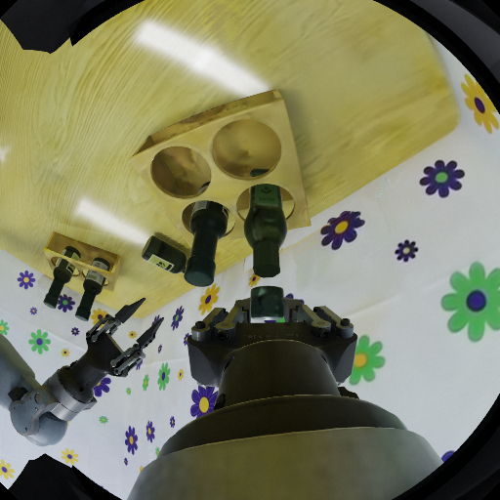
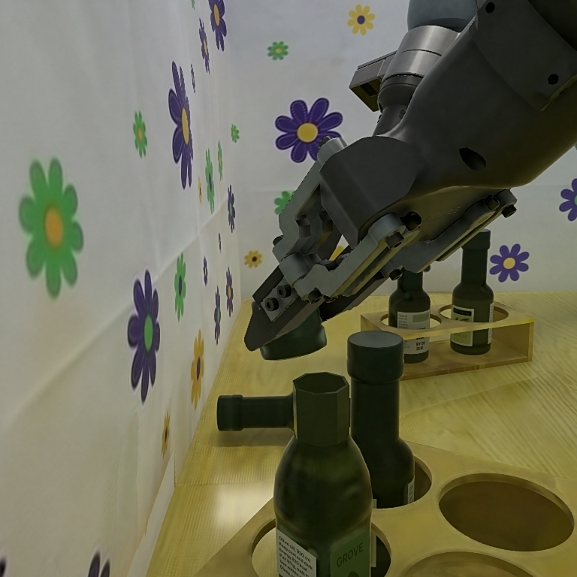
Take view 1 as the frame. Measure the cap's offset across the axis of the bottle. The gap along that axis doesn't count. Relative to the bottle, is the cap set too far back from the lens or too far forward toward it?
Too far back from the lens, 15.4 mm.
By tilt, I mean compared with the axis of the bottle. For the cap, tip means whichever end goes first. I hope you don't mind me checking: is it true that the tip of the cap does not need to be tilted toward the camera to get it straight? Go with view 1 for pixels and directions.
Yes
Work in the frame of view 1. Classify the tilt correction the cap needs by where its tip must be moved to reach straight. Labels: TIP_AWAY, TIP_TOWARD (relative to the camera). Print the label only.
TIP_AWAY
